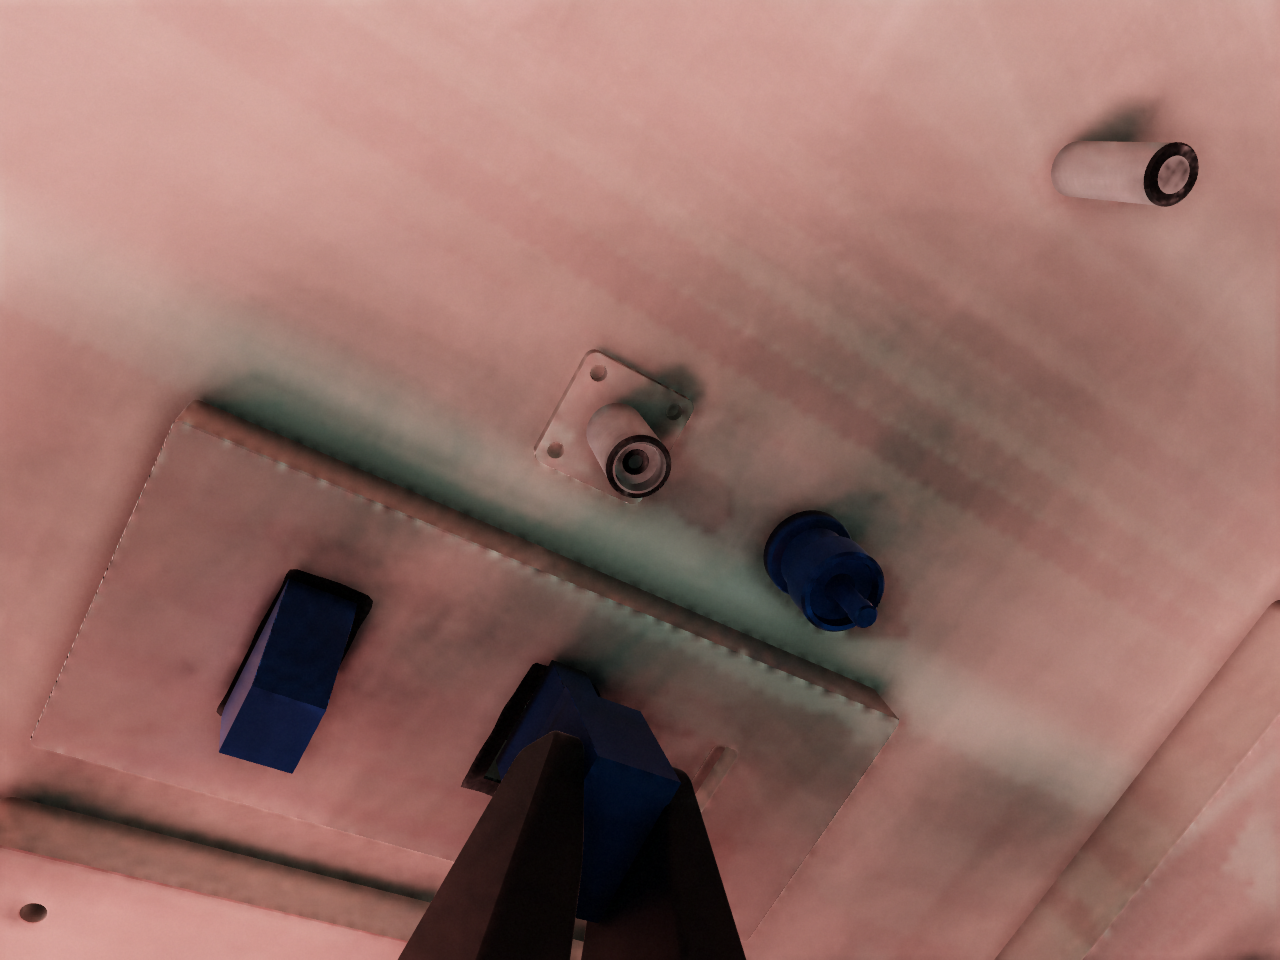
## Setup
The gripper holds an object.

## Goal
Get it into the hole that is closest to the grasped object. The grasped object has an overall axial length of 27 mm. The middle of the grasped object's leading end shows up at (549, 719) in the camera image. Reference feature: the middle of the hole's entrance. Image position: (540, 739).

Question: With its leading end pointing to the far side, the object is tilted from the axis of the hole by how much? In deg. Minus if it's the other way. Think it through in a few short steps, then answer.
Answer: Leading end at (549, 719)
20 mm back along its center line: (583, 805)
If it were straight, that would be at (570, 813)
The difference has a component of 3.6 px to the near side
At about 6.28 px/mm, that's 3.6 / 6.28 = 0.6 mm
Its rear end leans asin(0.6 / 20) = 2° that way, so its leading end points to the far side
Answer: 2
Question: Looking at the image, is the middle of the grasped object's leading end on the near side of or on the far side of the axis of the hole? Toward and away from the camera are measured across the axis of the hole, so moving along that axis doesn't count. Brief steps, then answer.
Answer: Leading end at (549, 719), hole at (540, 739)
Gap along the axis ≈ 1.0 mm
Pushed straight in, it lands at (549, 715)
Its miss has a component of 20.7 px to the near side
Scale that way ≈ 5.61 px/mm
Offset = 20.7 / 5.61 = 3.7 mm
Answer: near side
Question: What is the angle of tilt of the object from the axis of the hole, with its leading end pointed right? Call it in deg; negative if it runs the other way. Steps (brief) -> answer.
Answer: Leading end at (549, 719)
20 mm back along its center line: (583, 805)
If it were straight, that would be at (570, 813)
The difference has a component of 14.1 px right
At about 8.03 px/mm, that's 14.1 / 8.03 = 1.8 mm
Its rear end leans asin(1.8 / 20) = 5° that way, so its leading end points left
Answer: -5
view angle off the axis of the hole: 37 degrees
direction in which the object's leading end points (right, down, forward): [-0.30, -0.30, 0.90]
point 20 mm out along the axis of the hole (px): (560, 834)
